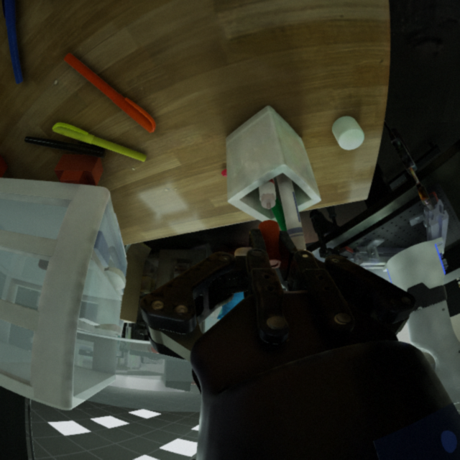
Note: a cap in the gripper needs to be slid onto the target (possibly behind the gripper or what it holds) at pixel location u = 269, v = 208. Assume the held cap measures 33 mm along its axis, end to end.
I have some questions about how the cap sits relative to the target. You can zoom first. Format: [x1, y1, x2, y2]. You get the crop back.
[200, 180, 300, 280]
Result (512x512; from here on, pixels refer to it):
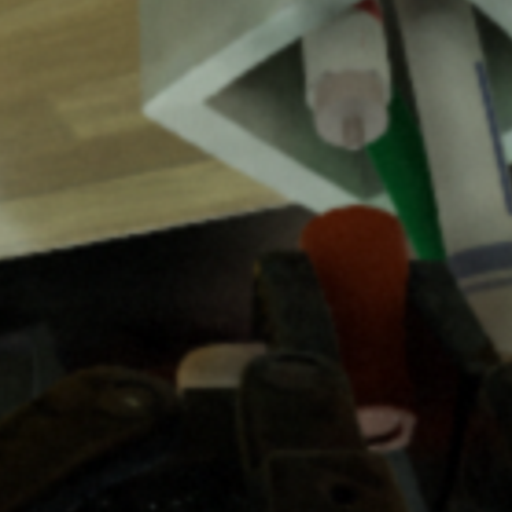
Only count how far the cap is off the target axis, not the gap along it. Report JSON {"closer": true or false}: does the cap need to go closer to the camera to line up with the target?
{"closer": false}
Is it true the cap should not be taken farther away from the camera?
No
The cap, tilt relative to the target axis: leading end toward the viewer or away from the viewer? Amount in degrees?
7° away
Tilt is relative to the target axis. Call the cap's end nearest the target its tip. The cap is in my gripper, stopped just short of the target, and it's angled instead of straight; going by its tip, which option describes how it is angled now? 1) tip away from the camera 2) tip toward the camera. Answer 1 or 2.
1
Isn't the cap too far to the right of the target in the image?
No
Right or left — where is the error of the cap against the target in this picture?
Left
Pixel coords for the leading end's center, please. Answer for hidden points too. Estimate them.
(352, 237)
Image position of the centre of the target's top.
(354, 147)
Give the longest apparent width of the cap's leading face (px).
106
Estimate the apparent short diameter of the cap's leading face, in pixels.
64
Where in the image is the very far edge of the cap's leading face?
(356, 268)
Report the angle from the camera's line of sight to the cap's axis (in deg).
53
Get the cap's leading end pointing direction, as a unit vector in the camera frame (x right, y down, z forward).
[0.02, -0.80, 0.60]
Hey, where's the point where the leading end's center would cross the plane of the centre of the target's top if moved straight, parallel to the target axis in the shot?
(339, 136)
